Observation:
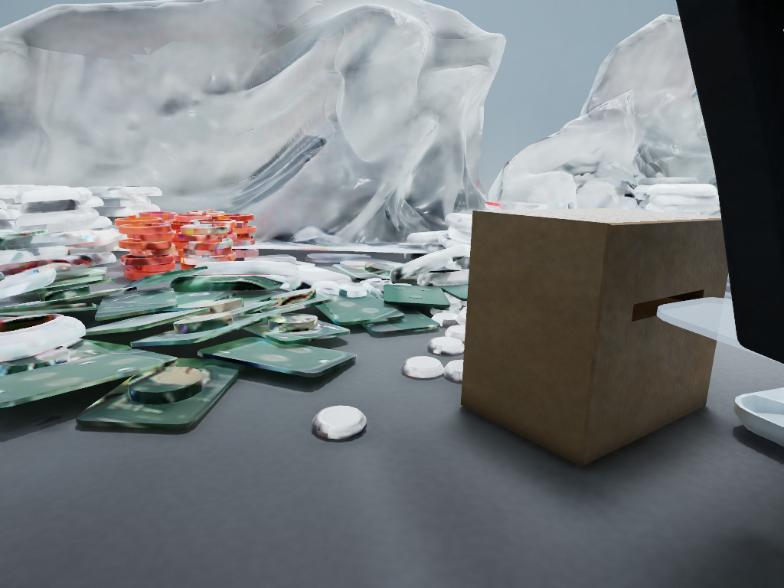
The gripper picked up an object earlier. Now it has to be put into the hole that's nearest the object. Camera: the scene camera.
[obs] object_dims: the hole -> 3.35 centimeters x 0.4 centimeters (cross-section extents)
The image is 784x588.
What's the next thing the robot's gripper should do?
Swing the object's back end 6.3 degrees up in the image and 4.4 degrees away from the camera, pivoting on its leading end. Shift the object 3.2 mm towards the camera. Then slide it straight in.

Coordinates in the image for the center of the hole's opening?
x=670, y=304

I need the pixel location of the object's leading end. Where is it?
x=683, y=303

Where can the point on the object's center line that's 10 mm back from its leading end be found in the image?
x=726, y=317

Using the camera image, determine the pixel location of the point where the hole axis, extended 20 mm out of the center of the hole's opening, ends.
x=766, y=324

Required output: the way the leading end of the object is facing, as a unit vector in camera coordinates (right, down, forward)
[-0.50, -0.29, 0.82]

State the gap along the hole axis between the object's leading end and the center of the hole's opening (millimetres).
1.5

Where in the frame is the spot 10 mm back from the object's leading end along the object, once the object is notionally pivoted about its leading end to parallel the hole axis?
x=729, y=313

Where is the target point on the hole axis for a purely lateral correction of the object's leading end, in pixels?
x=677, y=305

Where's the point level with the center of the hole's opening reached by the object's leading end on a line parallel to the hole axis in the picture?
x=677, y=302
